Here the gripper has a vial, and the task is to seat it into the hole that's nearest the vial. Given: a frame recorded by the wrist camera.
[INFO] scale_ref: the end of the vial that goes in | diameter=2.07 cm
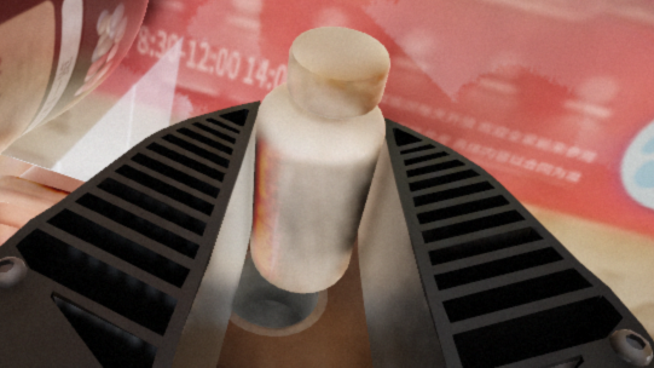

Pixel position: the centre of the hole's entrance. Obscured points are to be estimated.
(271, 288)
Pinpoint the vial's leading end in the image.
(299, 253)
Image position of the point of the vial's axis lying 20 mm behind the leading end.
(310, 188)
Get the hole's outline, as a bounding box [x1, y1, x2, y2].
[224, 254, 318, 327]
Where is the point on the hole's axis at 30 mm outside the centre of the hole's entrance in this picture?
(285, 182)
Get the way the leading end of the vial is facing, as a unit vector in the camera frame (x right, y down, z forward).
[-0.07, 0.73, 0.68]
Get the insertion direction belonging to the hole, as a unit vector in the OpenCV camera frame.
[-0.10, 0.84, 0.53]
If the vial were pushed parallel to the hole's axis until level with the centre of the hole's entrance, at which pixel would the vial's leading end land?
(291, 301)
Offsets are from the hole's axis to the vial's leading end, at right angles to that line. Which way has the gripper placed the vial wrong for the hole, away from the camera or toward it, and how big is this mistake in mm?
Toward the camera, 2.9 mm.
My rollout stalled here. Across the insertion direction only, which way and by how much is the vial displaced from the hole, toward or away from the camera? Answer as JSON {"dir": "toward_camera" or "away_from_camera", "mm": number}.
{"dir": "toward_camera", "mm": 2.9}
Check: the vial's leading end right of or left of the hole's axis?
Right
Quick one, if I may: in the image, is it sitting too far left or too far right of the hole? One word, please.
right
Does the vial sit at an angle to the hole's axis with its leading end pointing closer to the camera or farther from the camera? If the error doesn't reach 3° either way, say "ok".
Farther
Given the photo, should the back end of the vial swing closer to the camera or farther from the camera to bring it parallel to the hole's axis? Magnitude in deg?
11° farther
